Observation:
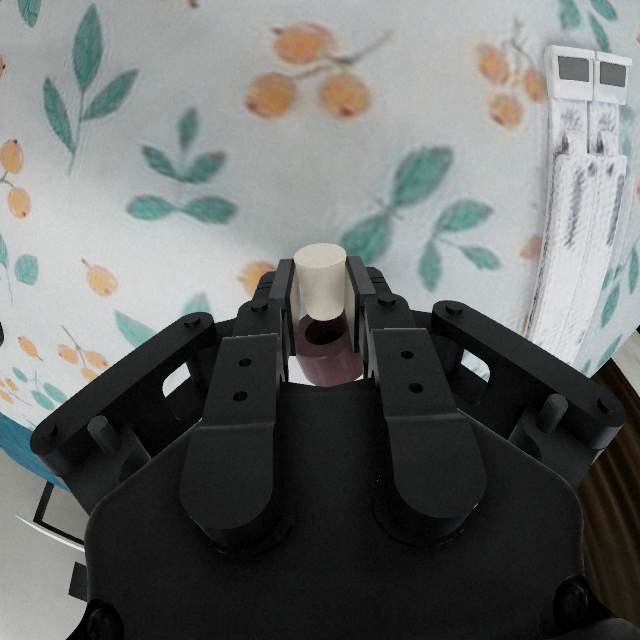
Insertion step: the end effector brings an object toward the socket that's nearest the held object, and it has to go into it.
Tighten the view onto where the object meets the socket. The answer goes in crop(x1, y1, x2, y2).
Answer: crop(260, 220, 410, 370)
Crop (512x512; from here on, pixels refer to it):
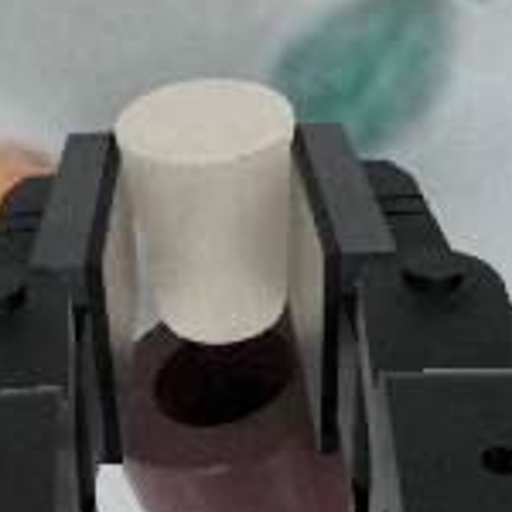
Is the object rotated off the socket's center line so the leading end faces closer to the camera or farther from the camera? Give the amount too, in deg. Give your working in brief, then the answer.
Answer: If it were straight, the object would be seen about 55° from end-on
It's seen about 52° from end-on
Its back end leans 55 - 52 = 3° closer to the camera, so its leading end points farther from the camera
=> farther, 3°
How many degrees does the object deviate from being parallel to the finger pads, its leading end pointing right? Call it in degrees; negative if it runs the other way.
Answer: +3
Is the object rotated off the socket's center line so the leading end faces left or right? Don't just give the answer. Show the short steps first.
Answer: Leading end at [222, 304]
20 mm back along its center line: [208, 168]
If it were straight, that would be at [175, 171]
The difference has a component of 32.0 px right
At about 8.67 px/mm, that's 32.0 / 8.67 = 3.7 mm
Its back end leans asin(3.7 / 20) = 11° that way, so its leading end points left
=> left
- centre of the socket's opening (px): [223, 373]
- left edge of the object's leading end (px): [159, 317]
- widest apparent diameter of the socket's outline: 149 px
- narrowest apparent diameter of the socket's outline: 93 px
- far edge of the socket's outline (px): [209, 332]
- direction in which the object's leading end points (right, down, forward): [0.09, 0.77, 0.64]
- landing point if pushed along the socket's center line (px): [242, 363]
